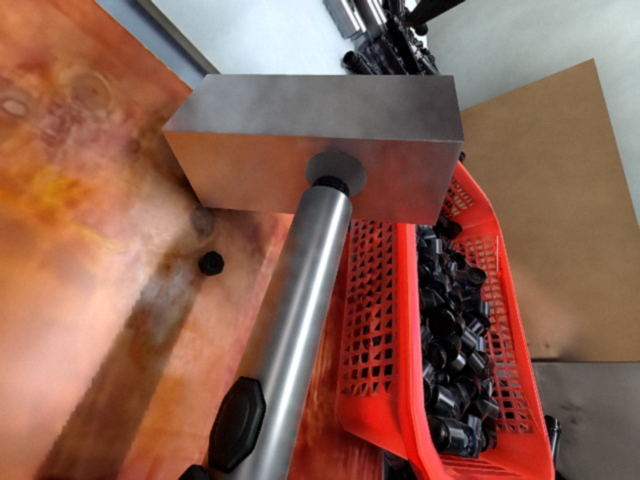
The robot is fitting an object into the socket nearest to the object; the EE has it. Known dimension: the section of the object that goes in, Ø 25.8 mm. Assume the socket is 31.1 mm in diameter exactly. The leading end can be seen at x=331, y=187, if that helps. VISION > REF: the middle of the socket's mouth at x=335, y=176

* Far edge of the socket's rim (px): x=330, y=197
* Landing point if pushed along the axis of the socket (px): x=332, y=183
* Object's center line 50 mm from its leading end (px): x=305, y=273
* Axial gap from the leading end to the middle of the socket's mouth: 3.0 mm
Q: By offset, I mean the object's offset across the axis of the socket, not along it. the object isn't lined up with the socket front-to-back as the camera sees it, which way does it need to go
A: forward, toward the camera
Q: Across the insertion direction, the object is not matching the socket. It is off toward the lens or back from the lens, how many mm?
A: Back from the lens, 5.1 mm.
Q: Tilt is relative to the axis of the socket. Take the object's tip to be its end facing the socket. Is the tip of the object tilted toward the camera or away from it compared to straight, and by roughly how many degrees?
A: Toward the camera, 4°
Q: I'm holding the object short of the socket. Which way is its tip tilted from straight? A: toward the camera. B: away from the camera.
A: A
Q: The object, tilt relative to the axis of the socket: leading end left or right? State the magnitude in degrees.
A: Right, 4°
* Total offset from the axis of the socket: 5.1 mm
